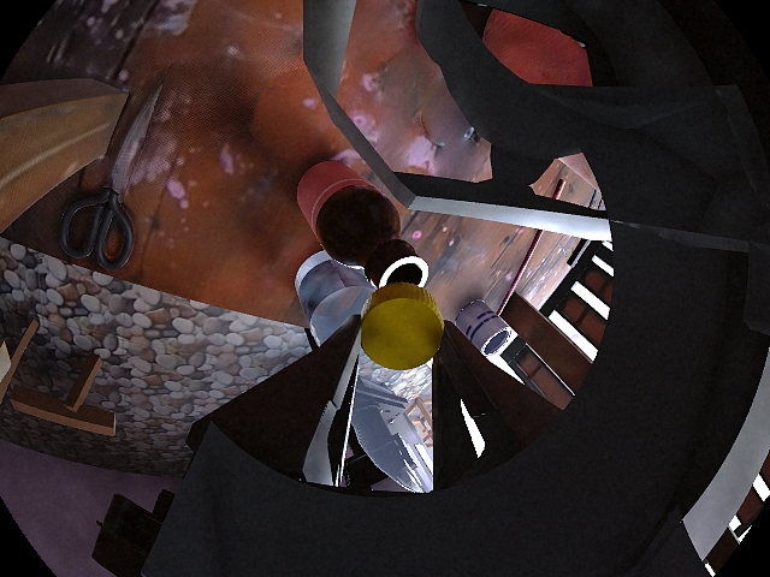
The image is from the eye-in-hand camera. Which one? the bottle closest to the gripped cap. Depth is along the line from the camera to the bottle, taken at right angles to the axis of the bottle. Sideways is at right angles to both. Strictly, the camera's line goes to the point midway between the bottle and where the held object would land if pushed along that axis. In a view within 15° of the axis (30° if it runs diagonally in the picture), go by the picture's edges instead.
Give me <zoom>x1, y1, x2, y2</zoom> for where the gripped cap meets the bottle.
<zoom>260, 210, 470, 420</zoom>
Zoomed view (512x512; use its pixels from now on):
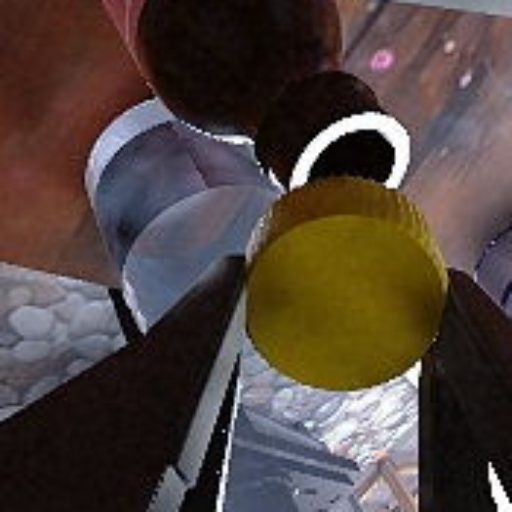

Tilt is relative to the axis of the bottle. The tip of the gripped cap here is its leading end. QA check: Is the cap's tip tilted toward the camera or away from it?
The tip is tilted 31° away from the camera.

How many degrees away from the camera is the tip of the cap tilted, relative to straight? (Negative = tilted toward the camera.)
31°

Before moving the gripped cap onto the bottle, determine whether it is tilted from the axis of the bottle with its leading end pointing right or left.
Right

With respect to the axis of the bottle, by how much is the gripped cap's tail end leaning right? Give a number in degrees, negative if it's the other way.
-11

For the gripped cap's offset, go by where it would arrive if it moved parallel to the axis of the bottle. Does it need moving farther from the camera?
Yes.

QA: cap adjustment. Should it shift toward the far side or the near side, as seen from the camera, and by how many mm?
Far side, 6.4 mm

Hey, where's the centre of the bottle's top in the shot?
(352, 172)

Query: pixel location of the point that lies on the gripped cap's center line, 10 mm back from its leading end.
(344, 296)

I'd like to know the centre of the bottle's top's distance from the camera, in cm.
13.6 cm

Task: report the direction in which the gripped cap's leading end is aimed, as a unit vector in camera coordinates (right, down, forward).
[0.02, -0.34, 0.94]

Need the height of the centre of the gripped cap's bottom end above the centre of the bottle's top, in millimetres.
21.0 mm

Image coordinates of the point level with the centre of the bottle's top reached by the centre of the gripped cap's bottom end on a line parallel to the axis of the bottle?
(288, 191)

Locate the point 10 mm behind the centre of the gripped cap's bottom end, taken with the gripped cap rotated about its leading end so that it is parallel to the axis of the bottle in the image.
(372, 309)

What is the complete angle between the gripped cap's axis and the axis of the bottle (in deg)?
33°
